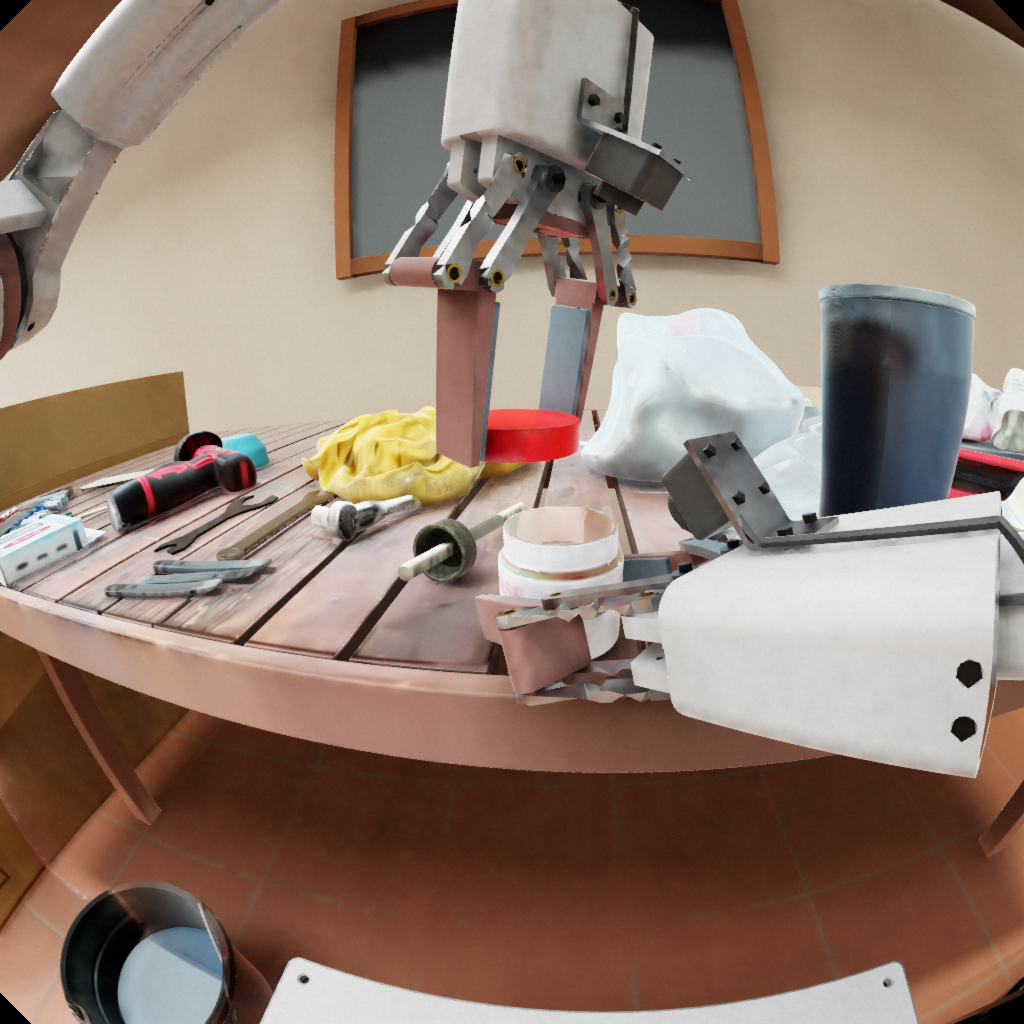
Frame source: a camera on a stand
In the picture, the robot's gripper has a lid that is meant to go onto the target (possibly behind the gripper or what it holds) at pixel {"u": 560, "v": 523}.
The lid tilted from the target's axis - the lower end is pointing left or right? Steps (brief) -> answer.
Lower end at [514, 446]
10 mm back along its center line: [514, 423]
If it were straight, that would be at [513, 423]
The difference has a component of 1.0 px right
At about 2.36 px/mm, that's 1.0 / 2.36 = 0.4 mm
Its tail end leans asin(0.4 / 10) = 2° that way, so its lower end points left
Answer: left

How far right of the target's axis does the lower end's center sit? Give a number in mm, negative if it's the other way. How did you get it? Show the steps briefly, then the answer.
Lower end at [514, 446], target at [560, 523]
Gap along the axis ≈ 34.5 mm
Pushed straight on, it lands at [517, 522]
Its miss has a component of 42.9 px left
Scale that way ≈ 2.25 px/mm
Offset = 42.9 / 2.25 = 19.1 mm
Answer: -19.1

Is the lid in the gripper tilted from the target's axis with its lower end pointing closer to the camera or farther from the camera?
farther

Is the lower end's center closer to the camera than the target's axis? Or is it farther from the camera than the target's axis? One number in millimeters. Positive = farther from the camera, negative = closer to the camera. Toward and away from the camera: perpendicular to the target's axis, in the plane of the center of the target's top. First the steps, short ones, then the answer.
Lower end at [514, 446], target at [560, 523]
Gap along the axis ≈ 34.5 mm
Pushed straight on, it lands at [517, 522]
Its miss has a component of 2.2 px farther from the camera
Scale that way ≈ 0.78 px/mm
Offset = 2.2 / 0.78 = 2.8 mm
Answer: 2.8

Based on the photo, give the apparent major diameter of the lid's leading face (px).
131 px

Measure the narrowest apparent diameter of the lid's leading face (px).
29 px

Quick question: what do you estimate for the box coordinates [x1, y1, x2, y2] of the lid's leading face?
[448, 434, 579, 463]

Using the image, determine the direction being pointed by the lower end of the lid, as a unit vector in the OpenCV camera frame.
[0.01, 0.94, 0.35]
